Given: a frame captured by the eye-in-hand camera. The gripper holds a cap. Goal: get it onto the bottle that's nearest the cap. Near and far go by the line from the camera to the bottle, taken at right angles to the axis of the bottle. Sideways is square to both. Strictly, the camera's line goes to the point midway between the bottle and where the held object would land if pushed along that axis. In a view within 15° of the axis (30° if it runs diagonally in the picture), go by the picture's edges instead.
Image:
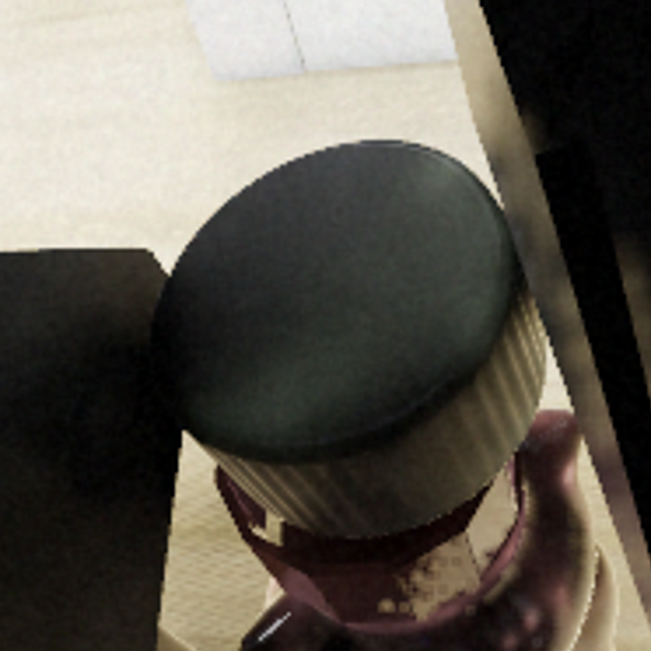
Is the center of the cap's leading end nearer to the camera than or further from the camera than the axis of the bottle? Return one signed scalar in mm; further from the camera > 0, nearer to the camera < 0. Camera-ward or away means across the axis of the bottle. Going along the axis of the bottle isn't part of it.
3.5
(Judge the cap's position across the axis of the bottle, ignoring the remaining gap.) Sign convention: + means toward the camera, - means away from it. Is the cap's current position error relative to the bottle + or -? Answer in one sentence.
The error is -.
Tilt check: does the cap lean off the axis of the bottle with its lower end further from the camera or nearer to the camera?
Further
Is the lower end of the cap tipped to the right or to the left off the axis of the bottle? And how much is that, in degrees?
Right, 8°
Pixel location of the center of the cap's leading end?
(377, 373)
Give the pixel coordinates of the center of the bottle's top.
(355, 439)
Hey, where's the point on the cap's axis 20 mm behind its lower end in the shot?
(314, 279)
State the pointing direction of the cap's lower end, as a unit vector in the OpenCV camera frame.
[0.25, 0.60, 0.76]
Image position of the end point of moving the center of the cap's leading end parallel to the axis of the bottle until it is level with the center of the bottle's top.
(386, 399)
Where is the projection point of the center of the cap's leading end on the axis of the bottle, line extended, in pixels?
(344, 415)
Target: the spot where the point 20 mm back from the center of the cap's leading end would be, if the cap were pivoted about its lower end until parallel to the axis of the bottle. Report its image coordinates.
(336, 260)
